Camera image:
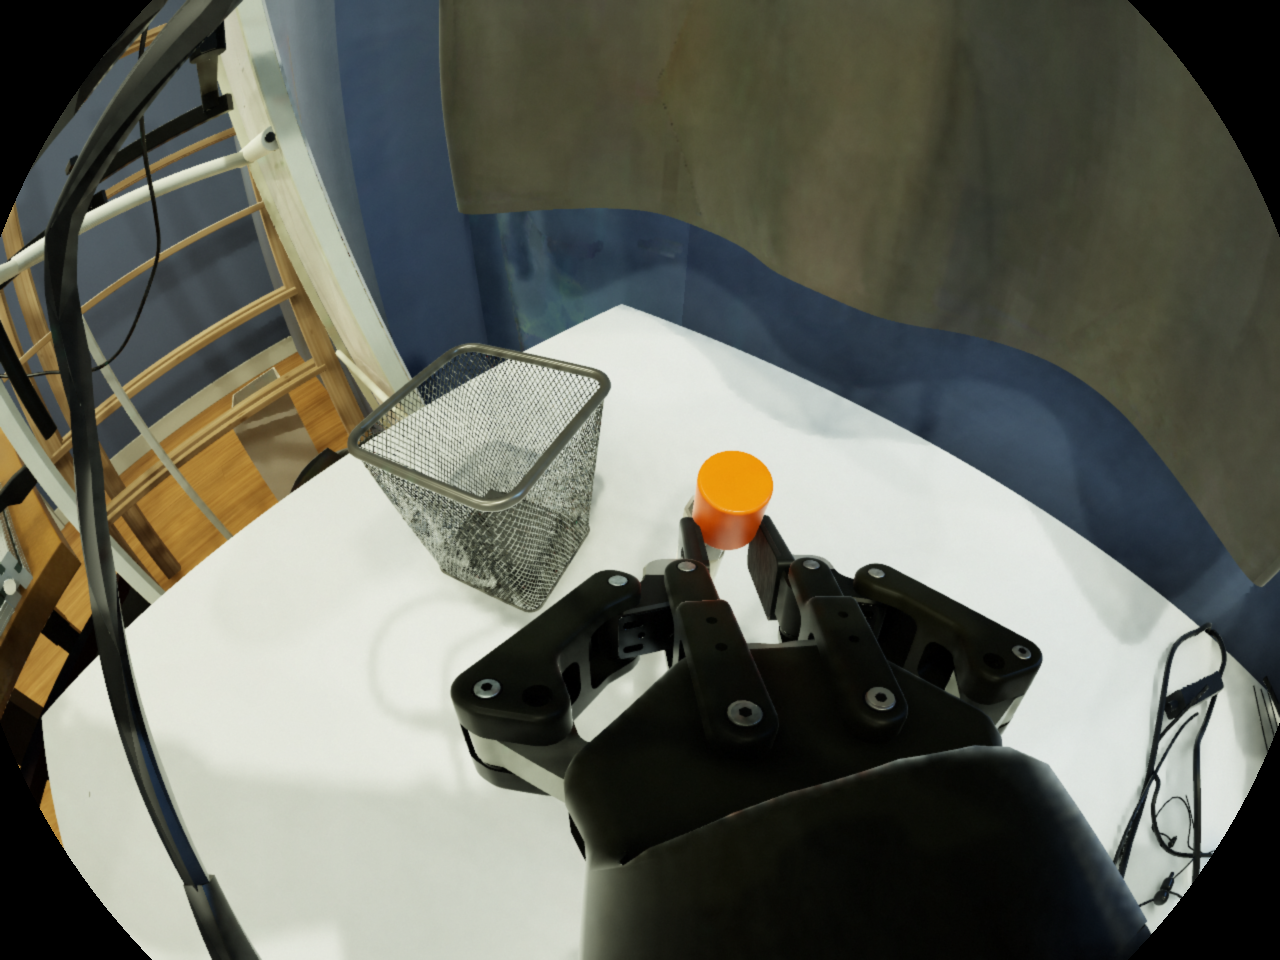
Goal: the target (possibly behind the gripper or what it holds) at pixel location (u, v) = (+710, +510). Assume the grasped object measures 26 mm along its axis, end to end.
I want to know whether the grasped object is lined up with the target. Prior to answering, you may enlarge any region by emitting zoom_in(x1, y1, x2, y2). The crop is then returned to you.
zoom_in(650, 440, 850, 640)
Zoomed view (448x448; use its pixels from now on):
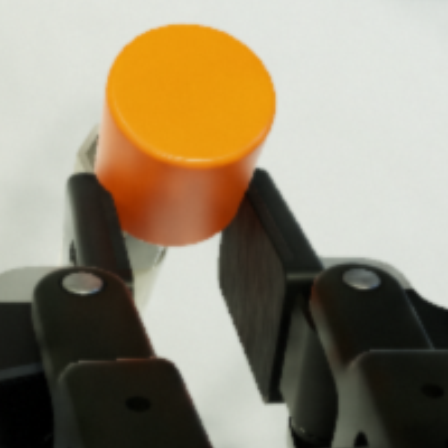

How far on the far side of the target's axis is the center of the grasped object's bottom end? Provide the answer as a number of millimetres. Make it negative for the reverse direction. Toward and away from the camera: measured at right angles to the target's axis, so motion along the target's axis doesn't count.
-6.3

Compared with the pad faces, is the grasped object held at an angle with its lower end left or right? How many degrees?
1° right

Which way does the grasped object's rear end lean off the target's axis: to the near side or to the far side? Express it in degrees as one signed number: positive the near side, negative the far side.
11

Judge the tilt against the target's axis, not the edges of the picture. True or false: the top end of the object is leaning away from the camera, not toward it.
False

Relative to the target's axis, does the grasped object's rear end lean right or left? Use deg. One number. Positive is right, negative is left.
0
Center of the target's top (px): [134, 158]
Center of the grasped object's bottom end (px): [168, 180]
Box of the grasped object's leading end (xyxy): [93, 117, 242, 249]
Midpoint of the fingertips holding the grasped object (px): [163, 220]
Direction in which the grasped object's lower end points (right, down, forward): [0.02, 0.55, 0.83]
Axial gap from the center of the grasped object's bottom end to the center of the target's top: 3.8 mm
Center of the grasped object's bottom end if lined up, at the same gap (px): [137, 143]
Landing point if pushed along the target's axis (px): [165, 195]
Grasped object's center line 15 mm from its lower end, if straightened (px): [184, 118]
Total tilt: 11°
